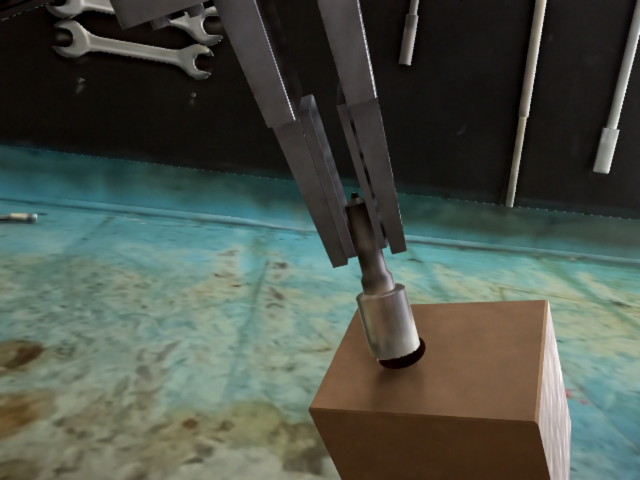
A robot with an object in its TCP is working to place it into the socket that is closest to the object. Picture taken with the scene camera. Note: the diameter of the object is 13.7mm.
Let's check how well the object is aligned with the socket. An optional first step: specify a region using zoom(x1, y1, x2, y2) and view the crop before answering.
zoom(210, 170, 510, 470)
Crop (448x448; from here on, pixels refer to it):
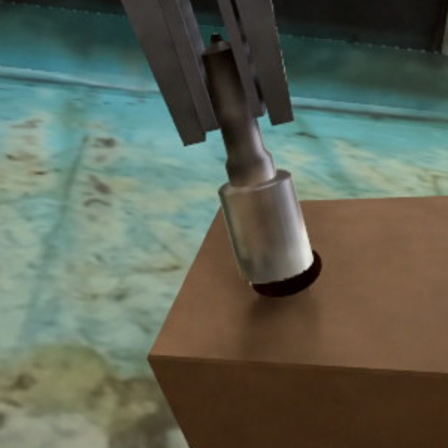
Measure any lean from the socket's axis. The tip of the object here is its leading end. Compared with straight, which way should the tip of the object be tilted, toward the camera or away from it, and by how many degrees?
Away from the camera, 20°
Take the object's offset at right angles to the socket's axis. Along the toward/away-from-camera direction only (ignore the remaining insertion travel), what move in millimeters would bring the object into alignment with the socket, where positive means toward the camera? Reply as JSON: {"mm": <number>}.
{"mm": -6}
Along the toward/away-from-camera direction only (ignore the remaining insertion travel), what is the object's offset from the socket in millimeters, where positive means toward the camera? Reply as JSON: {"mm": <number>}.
{"mm": 6}
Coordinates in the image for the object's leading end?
(277, 268)
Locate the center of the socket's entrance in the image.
(284, 270)
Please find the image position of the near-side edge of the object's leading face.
(282, 281)
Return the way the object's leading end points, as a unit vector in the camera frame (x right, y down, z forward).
[0.26, 0.96, 0.12]
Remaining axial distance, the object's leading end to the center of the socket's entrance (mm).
6 mm
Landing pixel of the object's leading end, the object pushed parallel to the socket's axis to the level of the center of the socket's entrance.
(285, 291)
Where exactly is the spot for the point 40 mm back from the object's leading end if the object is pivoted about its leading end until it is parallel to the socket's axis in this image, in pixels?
(212, 86)
